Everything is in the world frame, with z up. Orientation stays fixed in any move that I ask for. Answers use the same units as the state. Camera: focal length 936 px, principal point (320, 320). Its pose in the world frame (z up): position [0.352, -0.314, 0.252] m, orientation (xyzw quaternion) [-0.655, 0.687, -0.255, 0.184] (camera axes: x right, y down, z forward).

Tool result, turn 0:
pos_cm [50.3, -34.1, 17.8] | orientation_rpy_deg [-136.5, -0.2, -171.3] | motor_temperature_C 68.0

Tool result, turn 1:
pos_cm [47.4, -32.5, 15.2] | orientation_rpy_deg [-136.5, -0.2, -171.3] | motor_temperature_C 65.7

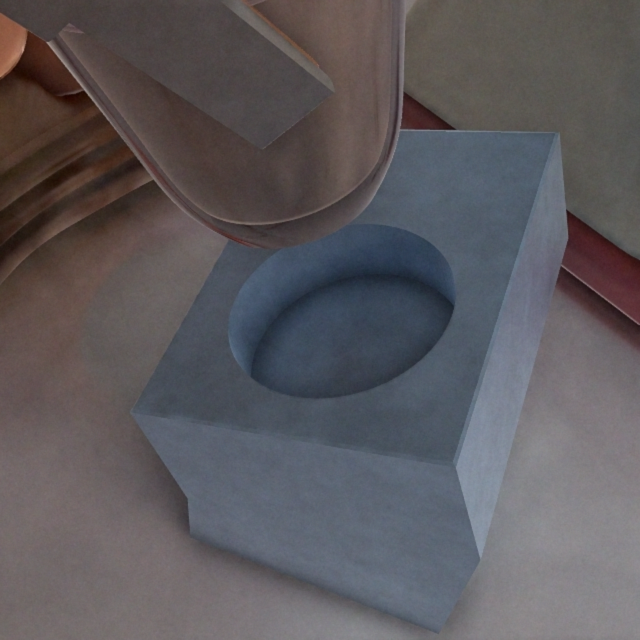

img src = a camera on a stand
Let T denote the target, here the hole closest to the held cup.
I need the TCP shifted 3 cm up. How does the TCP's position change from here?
[0.0, 0.0, 3.0]
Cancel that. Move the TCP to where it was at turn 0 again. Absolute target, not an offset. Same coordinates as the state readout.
[50.3, -34.1, 17.8]
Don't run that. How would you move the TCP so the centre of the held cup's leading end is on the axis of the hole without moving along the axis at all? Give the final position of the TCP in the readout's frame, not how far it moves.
[46.9, -32.7, 15.3]
